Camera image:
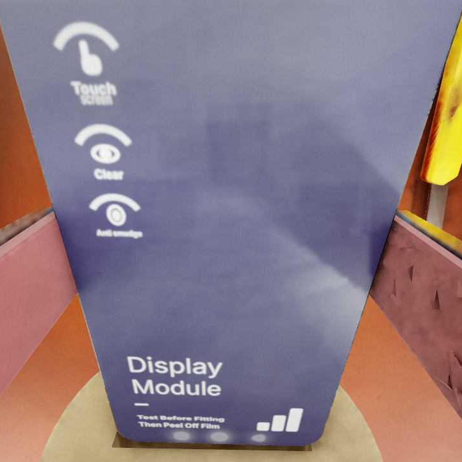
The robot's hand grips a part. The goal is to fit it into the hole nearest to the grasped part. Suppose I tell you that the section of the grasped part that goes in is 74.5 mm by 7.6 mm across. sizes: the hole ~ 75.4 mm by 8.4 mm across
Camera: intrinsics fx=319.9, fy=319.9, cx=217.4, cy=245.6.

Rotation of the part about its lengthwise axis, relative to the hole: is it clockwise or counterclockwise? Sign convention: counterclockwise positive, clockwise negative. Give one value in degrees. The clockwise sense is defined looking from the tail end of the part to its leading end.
-0.5
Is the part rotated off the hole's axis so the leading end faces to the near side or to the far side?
far side
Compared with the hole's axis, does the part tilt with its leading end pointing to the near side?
no
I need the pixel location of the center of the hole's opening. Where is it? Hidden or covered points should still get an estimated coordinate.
(212, 438)
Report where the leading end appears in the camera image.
(218, 434)
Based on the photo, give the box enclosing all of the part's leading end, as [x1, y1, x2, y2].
[132, 423, 307, 446]
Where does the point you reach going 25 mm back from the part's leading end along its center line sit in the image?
(219, 395)
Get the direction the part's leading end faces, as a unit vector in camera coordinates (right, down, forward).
[-0.01, 0.85, 0.53]
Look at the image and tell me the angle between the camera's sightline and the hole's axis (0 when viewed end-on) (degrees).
31.6
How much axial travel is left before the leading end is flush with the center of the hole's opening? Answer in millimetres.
2 mm
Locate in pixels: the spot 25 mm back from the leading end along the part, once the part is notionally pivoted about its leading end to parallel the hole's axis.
(219, 390)
